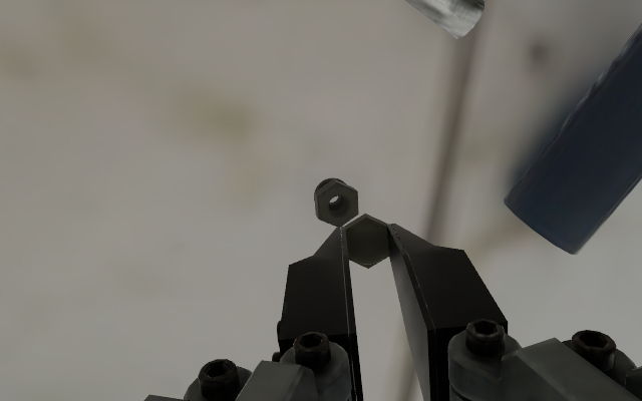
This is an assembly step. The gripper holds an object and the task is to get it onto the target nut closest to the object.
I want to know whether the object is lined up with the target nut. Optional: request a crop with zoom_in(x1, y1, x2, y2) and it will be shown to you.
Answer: zoom_in(290, 160, 420, 290)
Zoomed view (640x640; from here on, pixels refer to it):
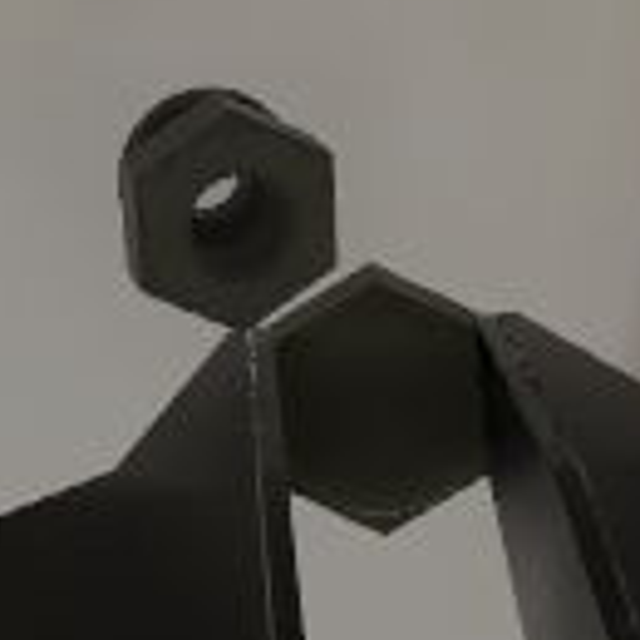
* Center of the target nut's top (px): (241, 225)
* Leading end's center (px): (374, 383)
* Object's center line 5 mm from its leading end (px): (381, 417)
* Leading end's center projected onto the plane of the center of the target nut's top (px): (240, 229)
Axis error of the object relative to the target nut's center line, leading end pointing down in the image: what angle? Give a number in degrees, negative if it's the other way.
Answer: -1.0
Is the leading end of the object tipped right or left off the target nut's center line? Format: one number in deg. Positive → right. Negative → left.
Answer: 12.6
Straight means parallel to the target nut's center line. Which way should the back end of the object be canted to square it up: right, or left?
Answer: It should be canted right.
